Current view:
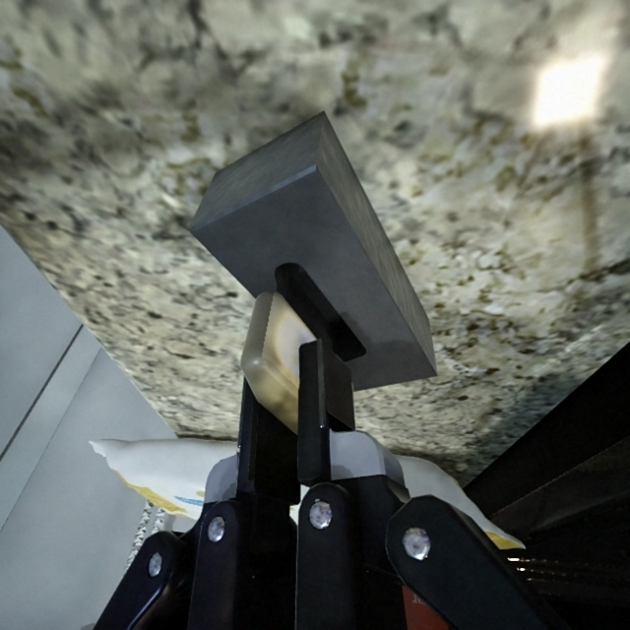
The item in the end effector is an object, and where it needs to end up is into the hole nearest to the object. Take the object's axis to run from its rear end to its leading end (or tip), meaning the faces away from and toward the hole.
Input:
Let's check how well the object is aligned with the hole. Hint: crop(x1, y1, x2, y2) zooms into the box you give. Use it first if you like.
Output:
crop(170, 160, 480, 470)
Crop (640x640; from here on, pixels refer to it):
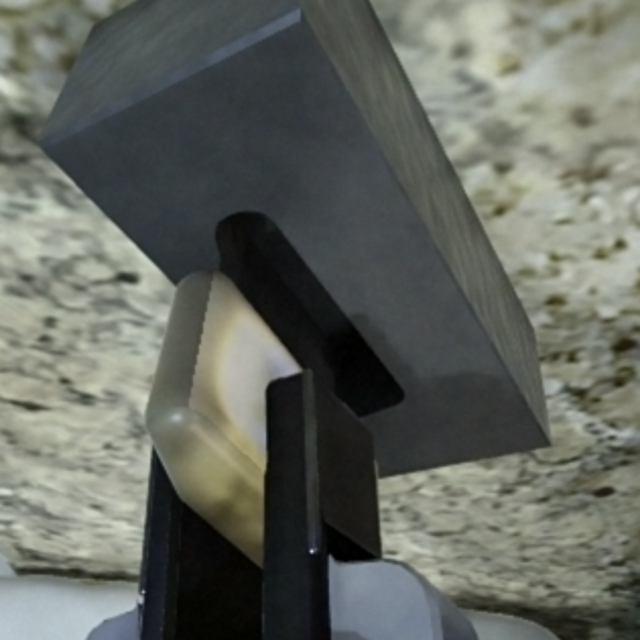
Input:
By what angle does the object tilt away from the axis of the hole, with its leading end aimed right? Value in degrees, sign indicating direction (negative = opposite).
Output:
-2
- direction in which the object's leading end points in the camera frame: [0.04, -0.69, 0.72]
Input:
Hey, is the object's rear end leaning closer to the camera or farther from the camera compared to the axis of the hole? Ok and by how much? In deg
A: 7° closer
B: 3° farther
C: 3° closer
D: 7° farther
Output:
A
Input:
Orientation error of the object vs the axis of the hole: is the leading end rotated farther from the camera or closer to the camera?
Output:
farther
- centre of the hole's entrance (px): (306, 331)
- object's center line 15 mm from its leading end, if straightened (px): (265, 469)
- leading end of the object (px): (275, 386)
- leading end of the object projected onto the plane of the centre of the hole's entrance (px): (281, 330)
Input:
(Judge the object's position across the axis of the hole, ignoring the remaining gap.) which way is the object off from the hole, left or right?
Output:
left
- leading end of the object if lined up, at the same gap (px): (301, 387)
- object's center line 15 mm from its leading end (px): (268, 463)
